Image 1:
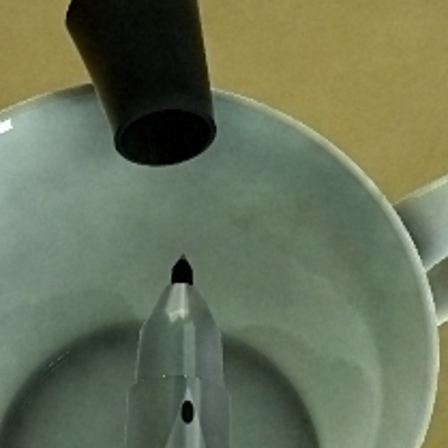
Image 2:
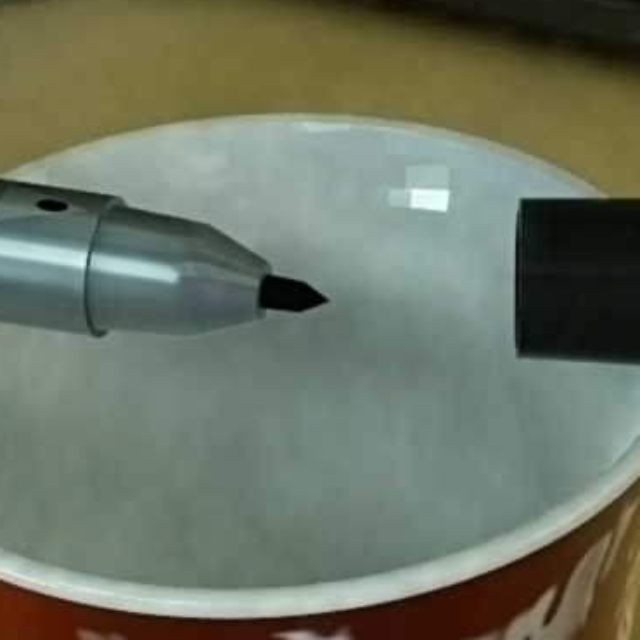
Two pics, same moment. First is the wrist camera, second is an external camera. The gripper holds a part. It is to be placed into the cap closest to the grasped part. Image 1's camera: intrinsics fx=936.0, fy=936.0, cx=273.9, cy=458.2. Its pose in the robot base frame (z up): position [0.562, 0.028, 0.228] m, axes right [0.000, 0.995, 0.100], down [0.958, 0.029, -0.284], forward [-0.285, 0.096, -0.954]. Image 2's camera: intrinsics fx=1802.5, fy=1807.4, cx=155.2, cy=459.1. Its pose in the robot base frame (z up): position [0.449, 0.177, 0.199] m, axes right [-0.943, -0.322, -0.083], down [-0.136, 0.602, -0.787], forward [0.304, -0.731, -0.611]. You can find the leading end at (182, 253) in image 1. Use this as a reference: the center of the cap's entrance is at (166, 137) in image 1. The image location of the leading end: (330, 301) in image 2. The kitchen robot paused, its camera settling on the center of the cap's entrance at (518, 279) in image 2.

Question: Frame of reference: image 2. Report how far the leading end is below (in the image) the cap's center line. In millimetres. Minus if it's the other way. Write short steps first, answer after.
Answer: Leading end at (330, 301), cap at (518, 279)
Gap along the axis ≈ 18.7 mm
Pushed straight in, it lands at (517, 301)
Its miss has a component of 22.4 px toward the bottom of the picture
Scale that way ≈ 10.11 px/mm
Offset = 22.4 / 10.11 = 2.2 mm
Final answer: 2.2
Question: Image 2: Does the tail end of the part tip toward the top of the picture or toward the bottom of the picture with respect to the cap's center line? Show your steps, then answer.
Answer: Leading end at (330, 301)
30 mm back along its center line: (56, 259)
If it were straight, that would be at (44, 300)
The difference has a component of 41.3 px toward the top of the picture
At about 9.53 px/mm, that's 41.3 / 9.53 = 4.3 mm
Its tail end leans asin(4.3 / 30) = 8° that way, so its leading end points toward the bottom of the picture
Final answer: up
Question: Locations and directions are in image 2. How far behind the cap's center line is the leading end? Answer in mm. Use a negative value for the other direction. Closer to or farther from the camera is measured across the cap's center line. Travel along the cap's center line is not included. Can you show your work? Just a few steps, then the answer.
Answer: Image 2: leading end at (330, 301), cap at (518, 279)
Image 1: leading end at (182, 253), cap at (166, 137)
Let g be the gap along the axis, d the offset away from image 2's camera, and s the offset downward in image 2
s ≈ 2.2 mm
In image 2 it looks 18.7 mm out along the axis: 1.0 g + 0.02 d = 18.7
In image 1 it looks -0.3 mm across the axis (right is positive): -0.89 d + 0.46 s = -0.3
Solving: g = 18.7 mm, d = 1.5 mm
Final answer: 1.5
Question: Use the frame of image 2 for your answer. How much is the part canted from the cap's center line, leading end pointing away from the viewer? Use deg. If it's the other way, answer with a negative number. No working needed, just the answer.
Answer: -6
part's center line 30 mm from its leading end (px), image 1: (178, 435)
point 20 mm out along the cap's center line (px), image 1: (185, 252)
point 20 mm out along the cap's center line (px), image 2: (316, 279)
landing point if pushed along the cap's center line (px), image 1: (165, 147)
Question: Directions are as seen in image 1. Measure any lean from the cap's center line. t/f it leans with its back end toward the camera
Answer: true
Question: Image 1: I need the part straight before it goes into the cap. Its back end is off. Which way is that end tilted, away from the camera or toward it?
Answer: Toward the camera.
